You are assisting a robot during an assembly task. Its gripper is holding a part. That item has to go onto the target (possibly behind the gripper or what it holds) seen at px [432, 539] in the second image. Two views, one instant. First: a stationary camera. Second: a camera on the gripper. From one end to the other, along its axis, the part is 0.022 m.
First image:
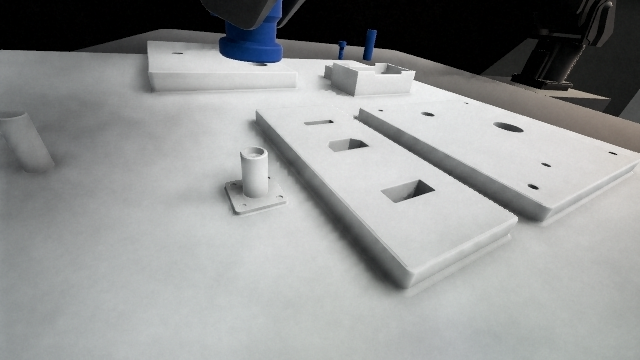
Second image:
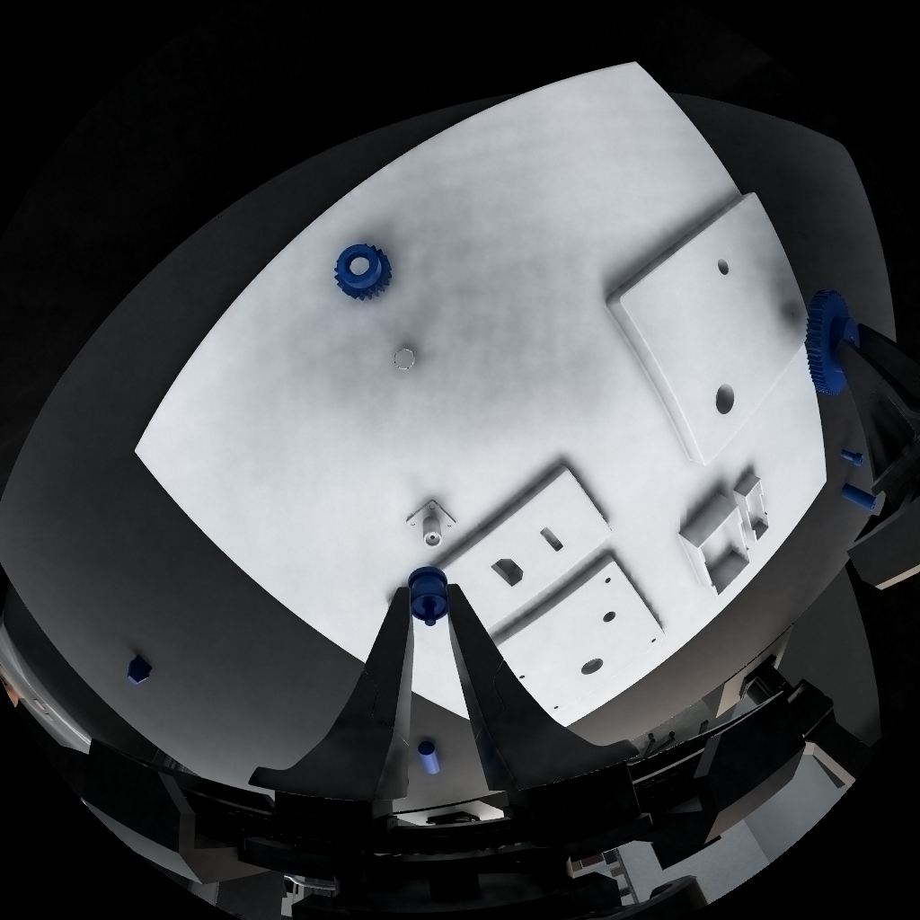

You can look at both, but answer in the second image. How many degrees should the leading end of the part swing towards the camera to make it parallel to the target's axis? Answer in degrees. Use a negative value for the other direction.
-1
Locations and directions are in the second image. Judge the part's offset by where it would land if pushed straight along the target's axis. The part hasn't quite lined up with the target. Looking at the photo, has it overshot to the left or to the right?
It has overshot to the left.
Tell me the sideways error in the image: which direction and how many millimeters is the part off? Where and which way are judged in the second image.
Left, 3.2 mm
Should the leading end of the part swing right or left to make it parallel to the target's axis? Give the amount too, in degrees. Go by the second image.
0 degrees
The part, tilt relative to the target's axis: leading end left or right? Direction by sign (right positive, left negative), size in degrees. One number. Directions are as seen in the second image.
0
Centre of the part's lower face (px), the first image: [251, 57]
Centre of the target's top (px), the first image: [253, 151]
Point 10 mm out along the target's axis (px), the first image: [252, 120]
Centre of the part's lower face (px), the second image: [427, 581]
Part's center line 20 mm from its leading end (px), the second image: [430, 618]
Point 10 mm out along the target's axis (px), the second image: [433, 551]
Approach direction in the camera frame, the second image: [-0.11, -0.29, 0.95]
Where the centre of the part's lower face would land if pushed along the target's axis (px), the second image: [425, 543]
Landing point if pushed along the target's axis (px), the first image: [255, 157]
